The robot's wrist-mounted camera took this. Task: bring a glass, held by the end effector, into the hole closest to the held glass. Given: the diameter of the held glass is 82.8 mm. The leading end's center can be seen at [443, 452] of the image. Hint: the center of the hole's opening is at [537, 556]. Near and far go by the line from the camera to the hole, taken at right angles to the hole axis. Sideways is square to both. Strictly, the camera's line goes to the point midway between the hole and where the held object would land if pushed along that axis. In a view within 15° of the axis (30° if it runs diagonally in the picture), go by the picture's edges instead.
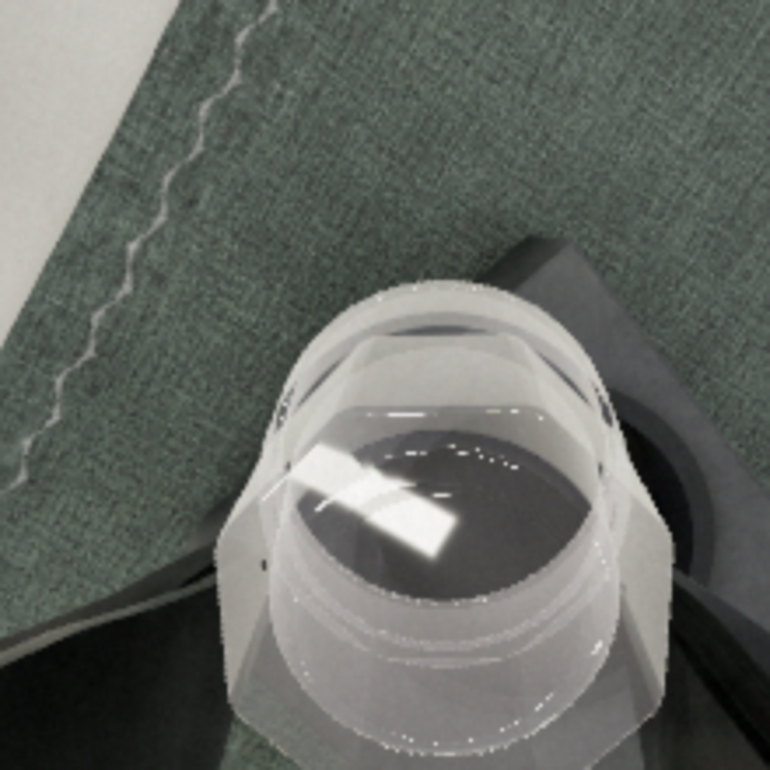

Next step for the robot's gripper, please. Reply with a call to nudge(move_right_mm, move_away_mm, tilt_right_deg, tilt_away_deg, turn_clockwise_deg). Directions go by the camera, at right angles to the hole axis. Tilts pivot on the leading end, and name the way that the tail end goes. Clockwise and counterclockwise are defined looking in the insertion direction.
nudge(11.0, 38.2, 5, 3, 0)

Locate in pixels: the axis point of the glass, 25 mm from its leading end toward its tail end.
[443, 483]

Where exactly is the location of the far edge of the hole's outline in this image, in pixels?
[592, 683]

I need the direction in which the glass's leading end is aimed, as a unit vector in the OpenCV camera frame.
[0.02, -0.26, 0.97]

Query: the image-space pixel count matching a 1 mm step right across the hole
3.8

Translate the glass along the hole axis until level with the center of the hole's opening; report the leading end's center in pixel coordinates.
[441, 447]

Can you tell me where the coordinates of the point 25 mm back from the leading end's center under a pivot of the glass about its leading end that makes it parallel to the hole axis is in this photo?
[454, 485]

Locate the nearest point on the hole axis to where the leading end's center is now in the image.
[541, 564]
